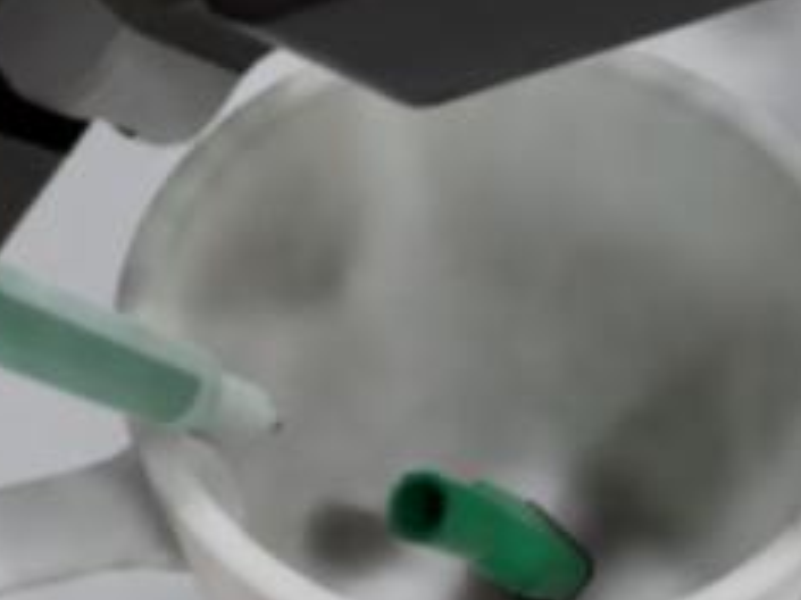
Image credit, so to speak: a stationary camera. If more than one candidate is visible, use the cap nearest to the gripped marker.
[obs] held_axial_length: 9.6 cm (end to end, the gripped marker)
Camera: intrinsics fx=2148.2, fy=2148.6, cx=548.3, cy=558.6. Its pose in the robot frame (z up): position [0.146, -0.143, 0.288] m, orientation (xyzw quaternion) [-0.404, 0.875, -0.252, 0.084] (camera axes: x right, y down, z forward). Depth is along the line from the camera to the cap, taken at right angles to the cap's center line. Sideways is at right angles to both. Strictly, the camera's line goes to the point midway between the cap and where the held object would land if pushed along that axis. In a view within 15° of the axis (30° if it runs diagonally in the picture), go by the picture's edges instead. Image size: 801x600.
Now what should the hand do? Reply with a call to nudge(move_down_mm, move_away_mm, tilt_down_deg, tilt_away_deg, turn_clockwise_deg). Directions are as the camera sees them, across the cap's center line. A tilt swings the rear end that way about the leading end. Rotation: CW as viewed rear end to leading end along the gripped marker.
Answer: nudge(2.7, -5.3, 0, -1, 0)

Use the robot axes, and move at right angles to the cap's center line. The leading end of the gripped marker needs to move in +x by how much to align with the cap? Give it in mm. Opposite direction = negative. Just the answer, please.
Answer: -5.9

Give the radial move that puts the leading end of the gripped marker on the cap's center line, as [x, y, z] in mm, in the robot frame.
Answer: [-5.9, 0.5, -0.3]

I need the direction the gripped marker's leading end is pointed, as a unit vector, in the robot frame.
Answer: [-0.01, -0.54, -0.84]

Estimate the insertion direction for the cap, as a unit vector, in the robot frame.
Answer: [0.00, -0.54, -0.84]
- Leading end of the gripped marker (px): (277, 426)
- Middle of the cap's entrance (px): (419, 506)
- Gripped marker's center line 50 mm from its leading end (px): (37, 331)
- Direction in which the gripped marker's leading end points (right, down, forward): [0.37, 0.13, 0.92]
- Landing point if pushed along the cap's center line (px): (394, 474)
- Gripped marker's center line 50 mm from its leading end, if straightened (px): (43, 329)
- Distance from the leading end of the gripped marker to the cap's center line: 6.0 mm
